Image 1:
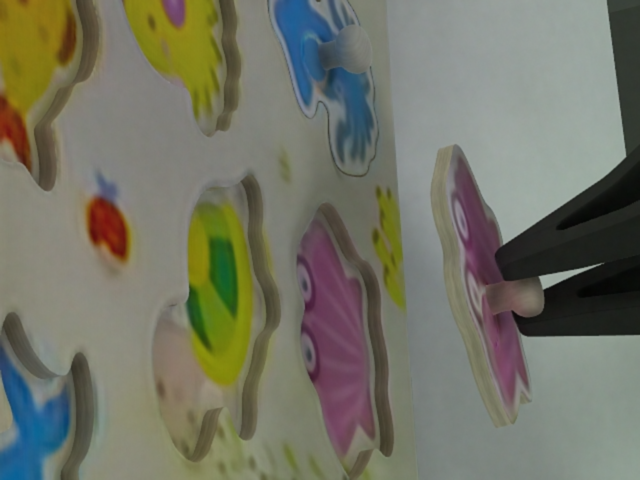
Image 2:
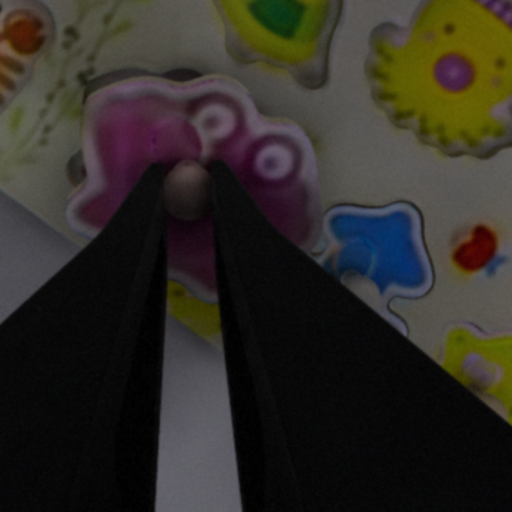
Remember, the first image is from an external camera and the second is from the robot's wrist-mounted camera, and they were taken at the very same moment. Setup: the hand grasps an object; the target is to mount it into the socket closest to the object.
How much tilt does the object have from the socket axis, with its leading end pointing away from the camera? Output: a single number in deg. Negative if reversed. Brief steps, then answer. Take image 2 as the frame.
If it were straight, the object would be seen about 23° from end-on
It's seen about 28° from end-on
Its back end leans 28 - 23 = 5° away from the camera, so its leading end points toward the camera
Answer: -5
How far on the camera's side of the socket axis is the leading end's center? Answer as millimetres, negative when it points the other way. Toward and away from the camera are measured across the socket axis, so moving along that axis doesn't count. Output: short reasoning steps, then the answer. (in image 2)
Image 2: leading end at (196,180), socket at (168,152)
Image 1: leading end at (473,289), socket at (344,341)
Let g be the gap along the axis, d the offset away from image 2's camera, and s the offset to the right in image 2
s ≈ 7.8 mm
In image 2 it looks 6.0 mm out along the axis: 0.34 g + 0.94 d - 0.07 s = 6.0
In image 1 it looks 30.8 mm out along the axis: 0.94 g + 0.34 d - 0.11 s = 30.8
Solving: g = 35.9 mm, d = -6.0 mm
Answer: 6.0
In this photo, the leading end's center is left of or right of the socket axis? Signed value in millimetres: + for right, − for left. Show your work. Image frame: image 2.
Leading end at (196,180), socket at (168,152)
Gap along the axis ≈ 35.9 mm
Pushed straight in, it lands at (193,134)
Its miss has a component of 24.8 px right
Scale that way ≈ 3.17 px/mm
Offset = 24.8 / 3.17 = 7.8 mm
Answer: 7.8
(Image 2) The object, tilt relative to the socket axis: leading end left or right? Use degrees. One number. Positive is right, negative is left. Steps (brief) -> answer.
Leading end at (196,180)
10 mm back along its center line: (198,201)
If it were straight, that would be at (197,198)
The difference has a component of 0.8 px right
At about 4.48 px/mm, that's 0.8 / 4.48 = 0.2 mm
Its back end leans asin(0.2 / 10) = 1° that way, so its leading end points left
Answer: -1
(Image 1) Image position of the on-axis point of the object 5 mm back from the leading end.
(494,284)
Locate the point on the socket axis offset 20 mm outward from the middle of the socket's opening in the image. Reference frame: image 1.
(423,325)
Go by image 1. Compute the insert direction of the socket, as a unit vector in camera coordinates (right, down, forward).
[-0.91, 0.20, 0.35]
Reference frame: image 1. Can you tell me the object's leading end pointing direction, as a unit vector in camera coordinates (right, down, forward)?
[-0.93, 0.25, 0.27]
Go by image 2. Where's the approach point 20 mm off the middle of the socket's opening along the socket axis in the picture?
(165,177)
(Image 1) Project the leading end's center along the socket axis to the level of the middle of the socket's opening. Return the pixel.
(327,319)
